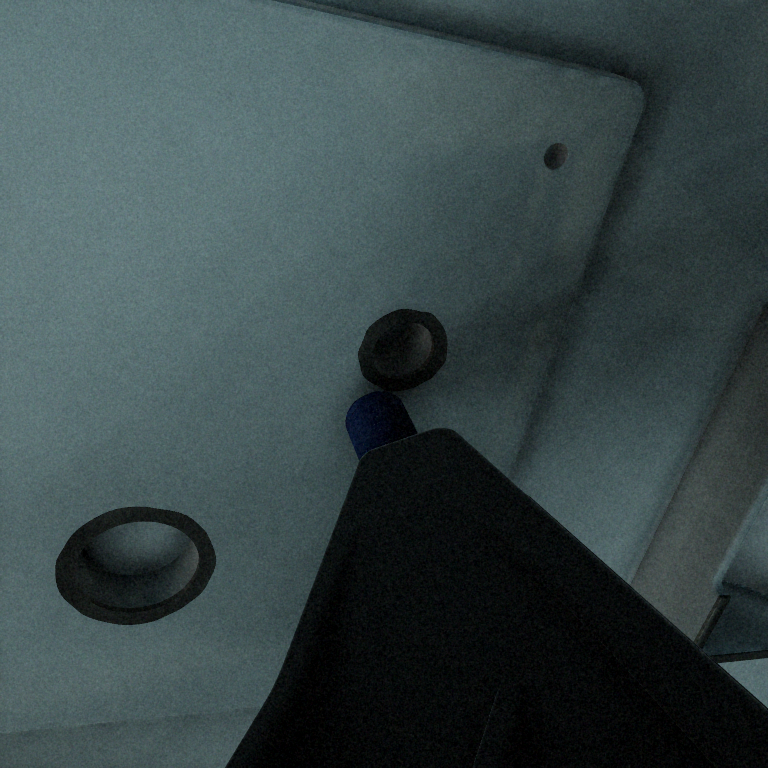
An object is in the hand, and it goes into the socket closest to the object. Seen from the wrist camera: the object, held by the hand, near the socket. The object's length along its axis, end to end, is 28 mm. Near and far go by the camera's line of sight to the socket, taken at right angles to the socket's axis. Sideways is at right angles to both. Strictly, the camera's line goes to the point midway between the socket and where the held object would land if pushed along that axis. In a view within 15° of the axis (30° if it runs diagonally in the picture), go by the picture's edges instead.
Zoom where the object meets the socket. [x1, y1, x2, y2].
[260, 270, 490, 500]
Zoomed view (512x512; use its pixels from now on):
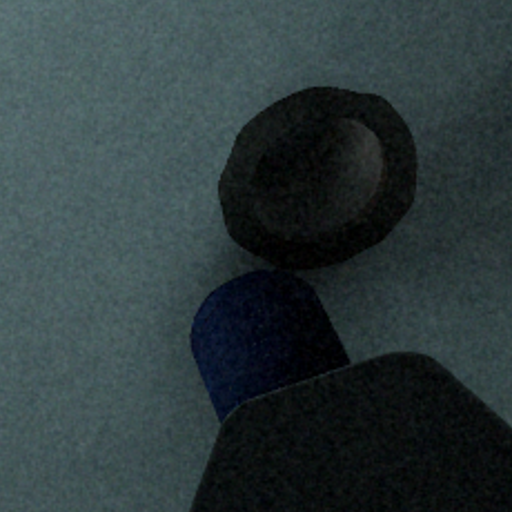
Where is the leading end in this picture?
x=254, y=323
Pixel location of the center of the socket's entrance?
x=319, y=181
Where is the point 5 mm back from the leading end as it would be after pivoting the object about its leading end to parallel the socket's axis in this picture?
x=279, y=369
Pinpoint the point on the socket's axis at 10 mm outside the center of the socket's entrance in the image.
x=375, y=263
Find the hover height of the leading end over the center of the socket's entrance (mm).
5
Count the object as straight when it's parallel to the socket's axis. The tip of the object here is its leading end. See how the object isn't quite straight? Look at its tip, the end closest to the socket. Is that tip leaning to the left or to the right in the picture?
Right
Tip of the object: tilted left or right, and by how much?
Right by 3°
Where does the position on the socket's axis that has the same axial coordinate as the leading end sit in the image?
x=347, y=222
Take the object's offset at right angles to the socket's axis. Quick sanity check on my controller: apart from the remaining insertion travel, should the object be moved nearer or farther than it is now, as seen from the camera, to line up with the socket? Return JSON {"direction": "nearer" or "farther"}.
{"direction": "nearer"}
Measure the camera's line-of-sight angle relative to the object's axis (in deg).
37
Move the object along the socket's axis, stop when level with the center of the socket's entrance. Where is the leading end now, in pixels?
x=230, y=279
